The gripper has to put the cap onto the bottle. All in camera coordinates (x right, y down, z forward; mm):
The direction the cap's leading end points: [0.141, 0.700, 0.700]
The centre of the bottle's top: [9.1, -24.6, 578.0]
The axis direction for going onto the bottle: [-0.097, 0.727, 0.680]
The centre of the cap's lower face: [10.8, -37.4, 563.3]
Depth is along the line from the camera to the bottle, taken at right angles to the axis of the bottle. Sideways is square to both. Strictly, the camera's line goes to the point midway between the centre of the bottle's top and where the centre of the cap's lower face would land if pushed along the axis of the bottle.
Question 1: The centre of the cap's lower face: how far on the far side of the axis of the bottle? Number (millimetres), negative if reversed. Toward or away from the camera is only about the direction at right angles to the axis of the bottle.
-2.1
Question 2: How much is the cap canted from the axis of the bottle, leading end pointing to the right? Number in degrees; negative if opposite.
13
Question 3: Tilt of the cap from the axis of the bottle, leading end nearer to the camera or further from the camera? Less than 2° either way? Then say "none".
further
